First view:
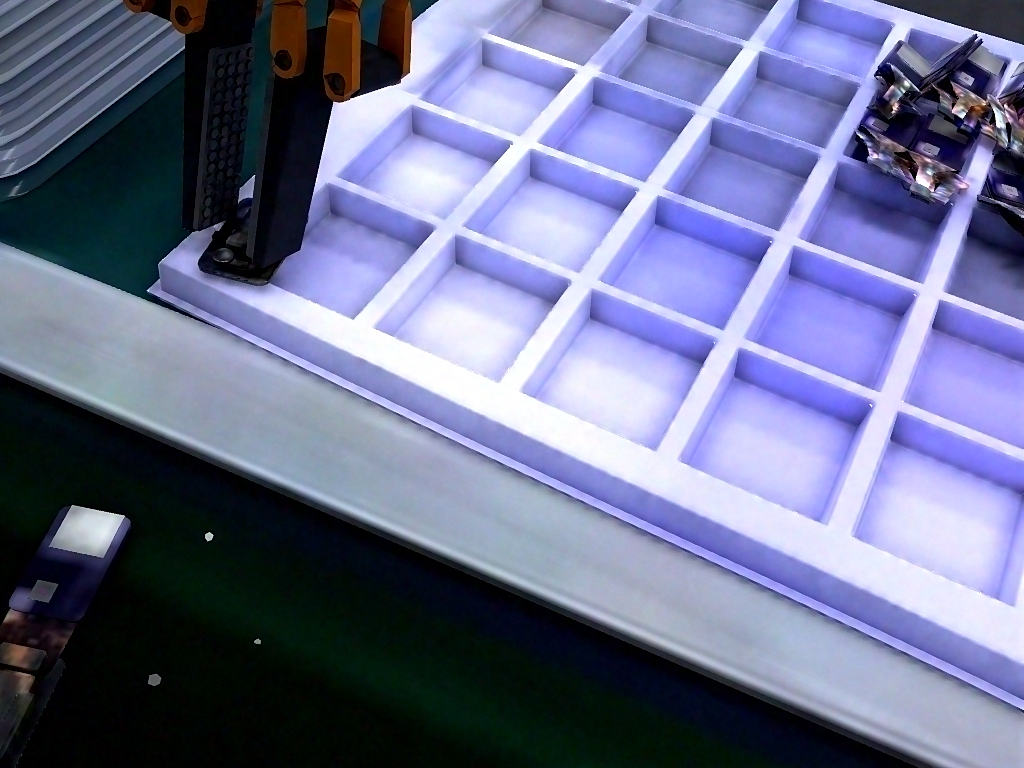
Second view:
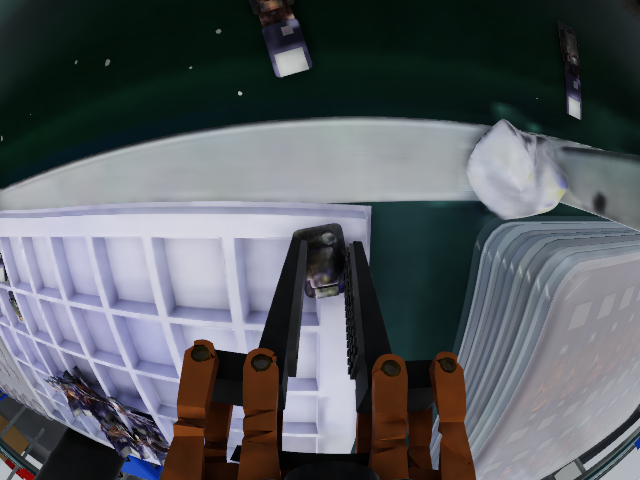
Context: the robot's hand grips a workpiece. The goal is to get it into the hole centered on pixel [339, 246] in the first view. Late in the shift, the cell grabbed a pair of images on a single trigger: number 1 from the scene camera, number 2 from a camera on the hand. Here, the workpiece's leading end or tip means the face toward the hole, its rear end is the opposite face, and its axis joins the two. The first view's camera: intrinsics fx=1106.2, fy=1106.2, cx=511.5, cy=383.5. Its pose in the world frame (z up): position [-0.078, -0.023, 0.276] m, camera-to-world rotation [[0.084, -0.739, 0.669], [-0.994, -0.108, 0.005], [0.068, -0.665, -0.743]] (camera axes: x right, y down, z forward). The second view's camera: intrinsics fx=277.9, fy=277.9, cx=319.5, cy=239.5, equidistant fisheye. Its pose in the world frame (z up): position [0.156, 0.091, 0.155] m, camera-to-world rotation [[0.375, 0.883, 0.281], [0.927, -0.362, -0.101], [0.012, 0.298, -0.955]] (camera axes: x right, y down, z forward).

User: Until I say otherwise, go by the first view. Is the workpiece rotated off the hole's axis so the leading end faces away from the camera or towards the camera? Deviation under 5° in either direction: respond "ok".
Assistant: ok
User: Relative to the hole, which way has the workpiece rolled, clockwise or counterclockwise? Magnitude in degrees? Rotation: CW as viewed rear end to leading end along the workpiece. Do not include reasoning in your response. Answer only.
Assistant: Counterclockwise, 11.7°
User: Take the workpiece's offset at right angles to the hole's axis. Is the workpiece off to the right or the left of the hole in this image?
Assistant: The left
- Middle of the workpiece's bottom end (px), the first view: (254, 241)
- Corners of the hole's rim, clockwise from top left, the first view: (235, 267), (327, 182), (437, 226), (353, 319)
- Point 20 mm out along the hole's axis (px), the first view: (336, 201)
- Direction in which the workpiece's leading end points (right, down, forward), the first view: [-0.07, 0.65, 0.76]
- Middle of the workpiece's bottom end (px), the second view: (323, 261)
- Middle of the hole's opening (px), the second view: (278, 284)
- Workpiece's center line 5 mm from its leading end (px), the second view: (323, 265)
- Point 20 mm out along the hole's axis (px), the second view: (273, 302)
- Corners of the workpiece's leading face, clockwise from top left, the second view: (290, 230), (340, 221), (352, 290), (306, 298)
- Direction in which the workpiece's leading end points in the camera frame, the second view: [0.00, -0.28, 0.96]
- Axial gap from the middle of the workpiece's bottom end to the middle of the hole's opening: 2.1 mm
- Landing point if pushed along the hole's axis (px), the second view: (322, 260)
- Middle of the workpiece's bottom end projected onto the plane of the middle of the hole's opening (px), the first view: (255, 246)
